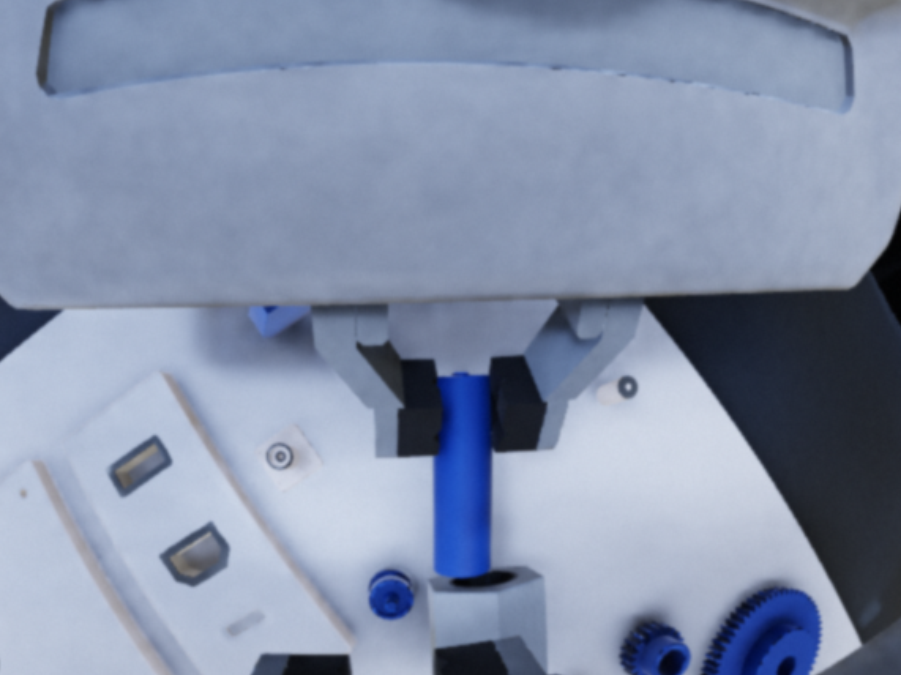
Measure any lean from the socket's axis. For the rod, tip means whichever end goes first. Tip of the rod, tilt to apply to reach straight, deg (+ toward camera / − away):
8°
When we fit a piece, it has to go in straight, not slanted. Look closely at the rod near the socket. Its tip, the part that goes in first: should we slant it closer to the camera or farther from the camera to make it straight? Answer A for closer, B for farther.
A
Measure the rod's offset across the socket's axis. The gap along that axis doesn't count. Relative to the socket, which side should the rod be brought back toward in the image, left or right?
Right
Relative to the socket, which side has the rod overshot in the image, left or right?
Left
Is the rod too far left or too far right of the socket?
left
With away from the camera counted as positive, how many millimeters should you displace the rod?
4.6 mm
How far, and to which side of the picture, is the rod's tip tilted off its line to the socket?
5° to the left
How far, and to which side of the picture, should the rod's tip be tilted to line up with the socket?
5° to the right
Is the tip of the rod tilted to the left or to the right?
The tip is tilted to the left.
